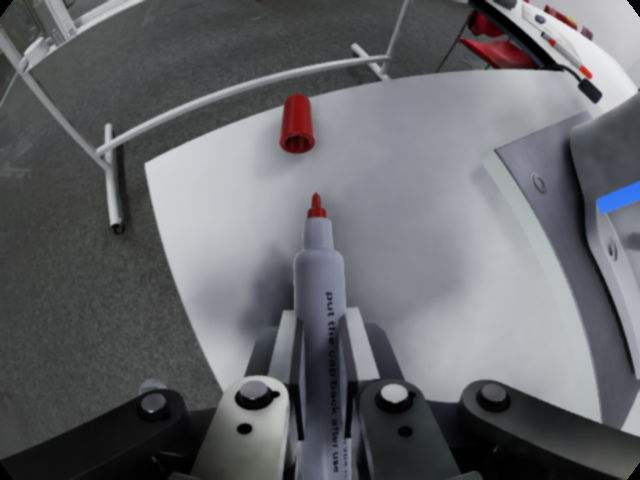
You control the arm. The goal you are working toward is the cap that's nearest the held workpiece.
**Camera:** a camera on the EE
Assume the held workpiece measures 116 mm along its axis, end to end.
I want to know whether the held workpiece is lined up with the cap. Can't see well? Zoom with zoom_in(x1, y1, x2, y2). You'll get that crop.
zoom_in(170, 100, 380, 310)
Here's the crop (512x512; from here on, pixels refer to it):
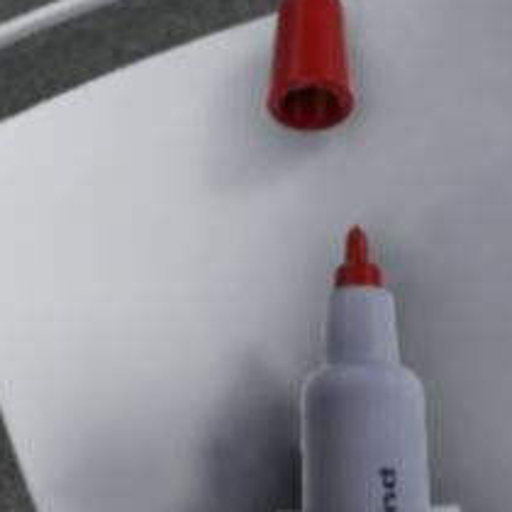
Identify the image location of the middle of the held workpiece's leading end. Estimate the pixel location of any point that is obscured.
(355, 224)
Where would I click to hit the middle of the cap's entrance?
(310, 107)
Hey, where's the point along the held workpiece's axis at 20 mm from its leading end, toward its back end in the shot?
(360, 348)
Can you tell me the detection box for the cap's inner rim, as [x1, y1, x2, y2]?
[279, 88, 342, 126]
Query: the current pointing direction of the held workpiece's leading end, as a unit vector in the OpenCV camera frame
[-0.04, -0.95, 0.30]
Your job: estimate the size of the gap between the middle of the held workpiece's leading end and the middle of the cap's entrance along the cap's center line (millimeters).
28
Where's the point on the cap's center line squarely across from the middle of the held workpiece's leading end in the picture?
(311, 244)
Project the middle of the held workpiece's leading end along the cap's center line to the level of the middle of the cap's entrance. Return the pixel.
(349, 83)
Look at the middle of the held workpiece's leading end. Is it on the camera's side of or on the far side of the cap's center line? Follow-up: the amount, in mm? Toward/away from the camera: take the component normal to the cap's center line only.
7 mm to the camera's side
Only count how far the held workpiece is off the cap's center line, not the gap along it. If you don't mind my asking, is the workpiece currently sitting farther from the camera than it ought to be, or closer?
closer
